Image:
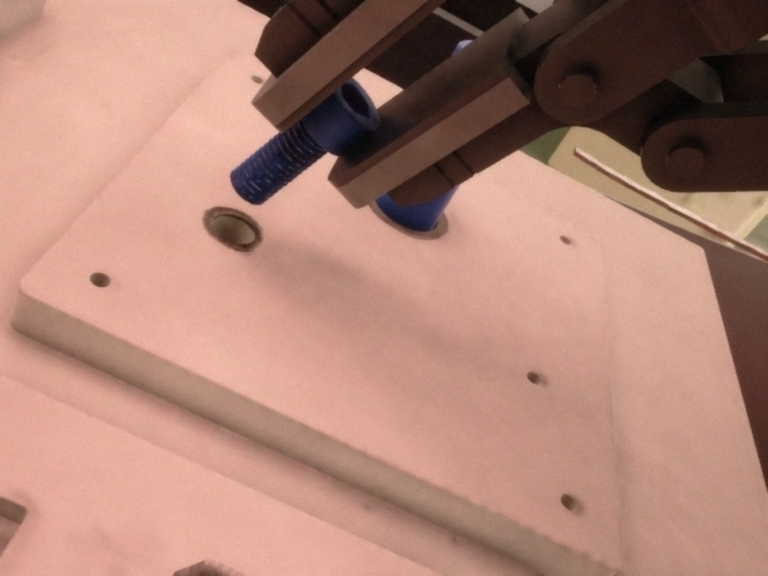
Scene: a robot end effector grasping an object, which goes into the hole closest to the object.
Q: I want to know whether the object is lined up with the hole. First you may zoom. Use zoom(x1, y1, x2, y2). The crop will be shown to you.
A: zoom(150, 60, 440, 350)
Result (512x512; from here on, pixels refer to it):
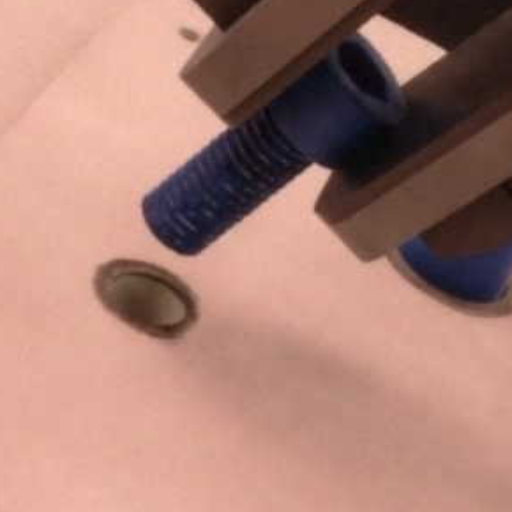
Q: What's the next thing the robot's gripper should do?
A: Tilt the object's back end 23° left, pivoting on its lower end. Shift the object 1 mm right and 3 mm away from the camera. Then slide it straight in.
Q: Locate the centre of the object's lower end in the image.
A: (170,226)
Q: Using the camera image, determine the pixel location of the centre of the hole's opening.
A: (148,297)
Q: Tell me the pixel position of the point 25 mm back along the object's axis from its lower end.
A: (341,88)
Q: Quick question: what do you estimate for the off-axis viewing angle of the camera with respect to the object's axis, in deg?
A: 58°
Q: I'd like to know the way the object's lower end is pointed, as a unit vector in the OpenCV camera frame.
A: [-0.74, 0.48, 0.48]
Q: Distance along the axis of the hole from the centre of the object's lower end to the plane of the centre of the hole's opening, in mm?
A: 12 mm
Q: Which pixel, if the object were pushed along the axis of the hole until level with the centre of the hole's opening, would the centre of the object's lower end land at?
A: (134,307)
